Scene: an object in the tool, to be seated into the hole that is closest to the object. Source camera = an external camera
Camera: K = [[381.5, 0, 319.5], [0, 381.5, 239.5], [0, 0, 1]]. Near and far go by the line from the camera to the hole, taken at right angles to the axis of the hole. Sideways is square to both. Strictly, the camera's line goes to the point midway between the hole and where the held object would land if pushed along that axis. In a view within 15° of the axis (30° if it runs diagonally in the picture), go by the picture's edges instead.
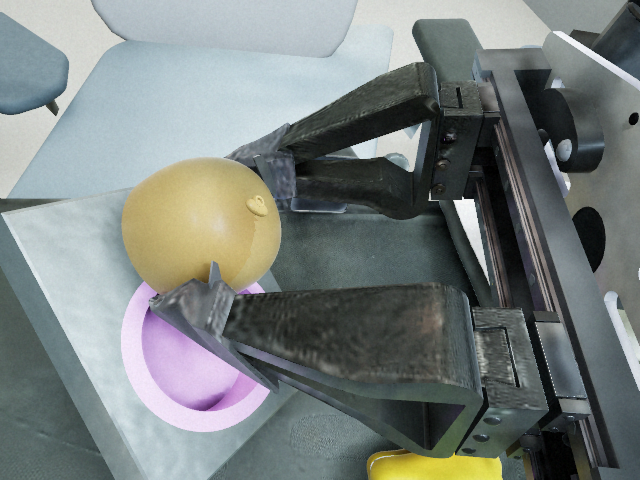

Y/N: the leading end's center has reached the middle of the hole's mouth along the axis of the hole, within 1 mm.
no
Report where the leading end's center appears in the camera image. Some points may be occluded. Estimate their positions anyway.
[188, 237]
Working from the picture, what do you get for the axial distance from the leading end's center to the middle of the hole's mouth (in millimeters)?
14.6
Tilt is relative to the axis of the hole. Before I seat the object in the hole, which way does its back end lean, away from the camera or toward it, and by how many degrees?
Away from the camera, by 6.9 degrees.
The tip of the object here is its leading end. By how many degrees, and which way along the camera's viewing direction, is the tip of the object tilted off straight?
6.9° toward the camera
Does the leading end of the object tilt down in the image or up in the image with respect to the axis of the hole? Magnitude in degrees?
9.4 degrees up
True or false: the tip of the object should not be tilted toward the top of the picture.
True
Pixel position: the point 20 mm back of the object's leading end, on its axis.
[229, 219]
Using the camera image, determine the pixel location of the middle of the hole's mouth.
[213, 335]
